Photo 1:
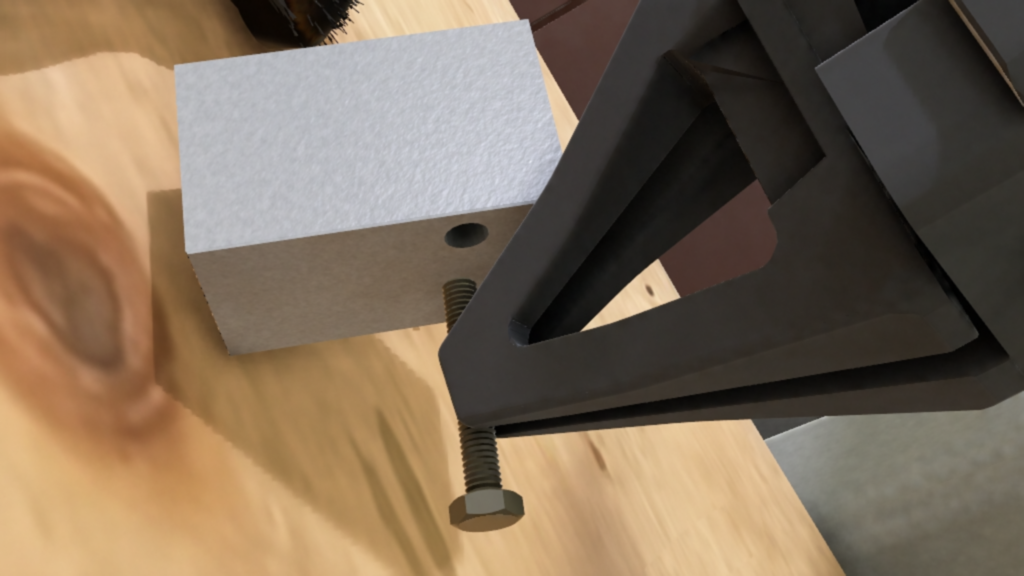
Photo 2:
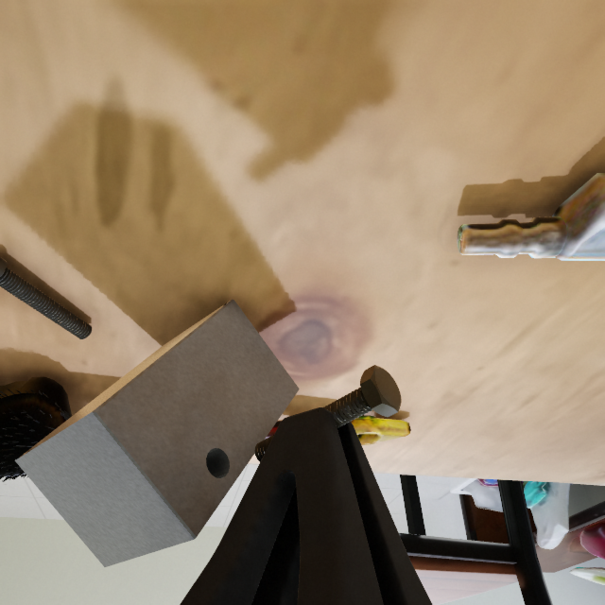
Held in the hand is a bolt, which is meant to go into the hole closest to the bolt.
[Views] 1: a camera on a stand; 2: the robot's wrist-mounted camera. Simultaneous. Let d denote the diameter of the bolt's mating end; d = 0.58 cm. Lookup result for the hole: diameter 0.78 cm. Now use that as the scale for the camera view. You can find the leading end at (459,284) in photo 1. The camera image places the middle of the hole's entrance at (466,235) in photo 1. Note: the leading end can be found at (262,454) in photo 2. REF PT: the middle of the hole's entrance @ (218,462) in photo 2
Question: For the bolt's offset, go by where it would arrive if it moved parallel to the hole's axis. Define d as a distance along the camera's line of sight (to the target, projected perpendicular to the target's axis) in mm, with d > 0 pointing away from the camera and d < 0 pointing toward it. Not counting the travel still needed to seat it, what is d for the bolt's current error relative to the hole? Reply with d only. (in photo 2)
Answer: 4
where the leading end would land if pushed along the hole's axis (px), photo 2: (232,466)
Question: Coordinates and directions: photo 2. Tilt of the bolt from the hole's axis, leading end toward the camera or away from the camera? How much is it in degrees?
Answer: toward, 1.6 degrees
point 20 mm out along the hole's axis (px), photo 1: (486,335)
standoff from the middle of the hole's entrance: 12 mm
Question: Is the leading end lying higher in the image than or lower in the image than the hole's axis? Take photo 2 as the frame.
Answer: lower
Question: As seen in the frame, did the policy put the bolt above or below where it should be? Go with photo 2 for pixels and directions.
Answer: Below
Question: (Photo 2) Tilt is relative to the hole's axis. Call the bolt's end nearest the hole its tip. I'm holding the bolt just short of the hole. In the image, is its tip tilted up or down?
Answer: Down
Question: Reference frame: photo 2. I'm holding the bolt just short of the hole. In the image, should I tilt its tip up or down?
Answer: Up
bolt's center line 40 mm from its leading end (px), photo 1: (487,517)
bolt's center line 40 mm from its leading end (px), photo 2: (384,388)
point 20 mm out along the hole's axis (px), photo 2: (270,440)
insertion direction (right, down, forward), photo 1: [-0.18, -0.86, 0.48]
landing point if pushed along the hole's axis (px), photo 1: (448,226)
